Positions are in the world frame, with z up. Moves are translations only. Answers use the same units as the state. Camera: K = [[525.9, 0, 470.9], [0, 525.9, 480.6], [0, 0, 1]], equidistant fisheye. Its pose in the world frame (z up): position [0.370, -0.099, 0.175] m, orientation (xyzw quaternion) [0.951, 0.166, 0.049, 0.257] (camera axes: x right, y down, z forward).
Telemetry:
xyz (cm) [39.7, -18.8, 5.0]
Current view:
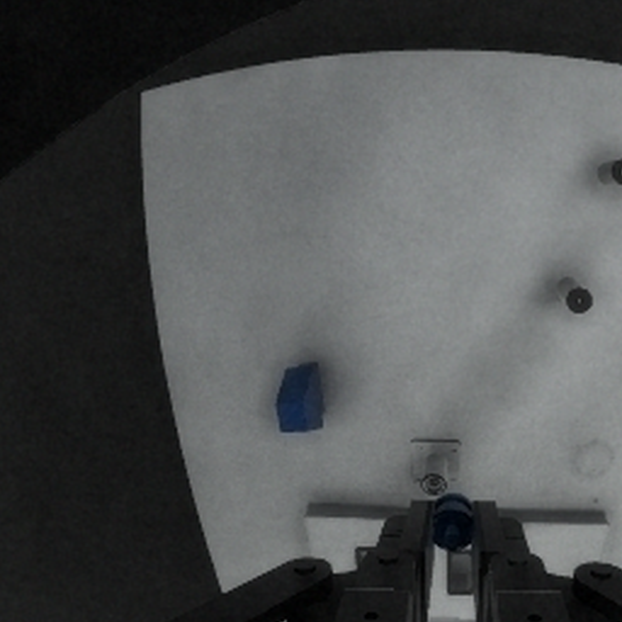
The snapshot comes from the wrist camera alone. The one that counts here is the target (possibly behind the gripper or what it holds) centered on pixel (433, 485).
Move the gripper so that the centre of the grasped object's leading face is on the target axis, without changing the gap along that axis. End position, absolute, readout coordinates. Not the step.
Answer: [39.0, -18.7, 5.0]
